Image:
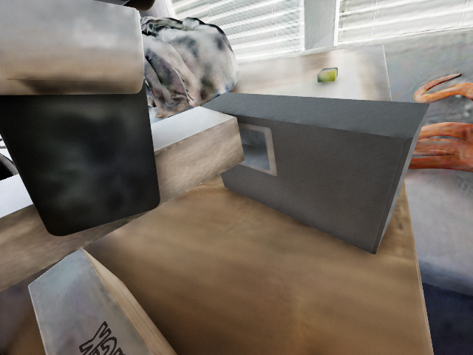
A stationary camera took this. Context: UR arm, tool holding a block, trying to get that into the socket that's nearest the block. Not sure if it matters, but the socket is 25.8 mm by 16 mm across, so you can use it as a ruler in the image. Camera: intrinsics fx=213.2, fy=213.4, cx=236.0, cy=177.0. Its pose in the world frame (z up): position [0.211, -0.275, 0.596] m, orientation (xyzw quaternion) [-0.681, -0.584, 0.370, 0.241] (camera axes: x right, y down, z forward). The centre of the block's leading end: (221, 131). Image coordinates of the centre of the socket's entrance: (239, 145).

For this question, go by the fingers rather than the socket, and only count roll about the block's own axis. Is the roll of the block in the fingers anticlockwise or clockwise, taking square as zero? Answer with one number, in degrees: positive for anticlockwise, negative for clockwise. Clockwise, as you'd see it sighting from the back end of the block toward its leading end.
3

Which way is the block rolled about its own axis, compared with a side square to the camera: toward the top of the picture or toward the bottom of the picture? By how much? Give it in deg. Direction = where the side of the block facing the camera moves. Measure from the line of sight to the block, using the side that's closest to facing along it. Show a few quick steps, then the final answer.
Across its leading end, its midline runs from (216, 110) to (225, 150)
Square to the camera, that would run from (212, 110) to (229, 150)
So it's rolled about 24° toward the bottom of the picture
So: Down, 24 deg

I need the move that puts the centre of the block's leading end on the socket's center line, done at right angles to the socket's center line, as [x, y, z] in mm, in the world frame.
[1.1, 1.1, -8.5]

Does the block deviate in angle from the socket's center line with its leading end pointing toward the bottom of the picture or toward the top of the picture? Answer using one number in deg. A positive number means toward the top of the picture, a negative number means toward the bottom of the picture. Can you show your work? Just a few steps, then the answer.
Leading end at (221, 131)
50 mm back along its center line: (59, 203)
If it were straight, that would be at (73, 234)
The difference has a component of 37.5 px toward the top of the picture
At about 4.28 px/mm, that's 37.5 / 4.28 = 8.8 mm
Its back end leans asin(8.8 / 50) = 10° that way, so its leading end points toward the bottom of the picture
So: -10

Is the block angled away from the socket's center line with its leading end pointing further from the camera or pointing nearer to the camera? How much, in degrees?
Nearer, 8 deg

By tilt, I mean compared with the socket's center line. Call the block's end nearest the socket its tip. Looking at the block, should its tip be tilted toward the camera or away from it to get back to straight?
away

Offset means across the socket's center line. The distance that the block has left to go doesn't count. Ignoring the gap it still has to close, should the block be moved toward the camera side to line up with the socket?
No

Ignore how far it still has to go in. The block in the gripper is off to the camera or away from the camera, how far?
To the camera, 3.4 mm.

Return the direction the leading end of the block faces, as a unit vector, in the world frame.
[-0.54, 0.84, -0.07]

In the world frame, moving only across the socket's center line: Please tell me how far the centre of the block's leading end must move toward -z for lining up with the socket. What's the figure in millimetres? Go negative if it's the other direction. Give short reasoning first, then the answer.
Move toward the bottom of the picture ≈ 7.9 mm, along [0.39, 0.40, -0.83]
Move further from the camera ≈ 3.4 mm, along [-0.58, -0.59, -0.56]
z: 7.9 × -0.83 + 3.4 × -0.56 = -8.5 mm
So: 8.5
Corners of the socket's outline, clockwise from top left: (211, 121), (264, 131), (270, 171), (221, 155)
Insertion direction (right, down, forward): [0.65, -0.58, 0.49]
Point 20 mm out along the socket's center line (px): (200, 176)
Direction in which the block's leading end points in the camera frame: [0.80, -0.45, 0.38]
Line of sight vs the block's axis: 66 deg
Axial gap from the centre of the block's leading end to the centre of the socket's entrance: 5.2 mm
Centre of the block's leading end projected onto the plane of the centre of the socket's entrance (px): (231, 124)
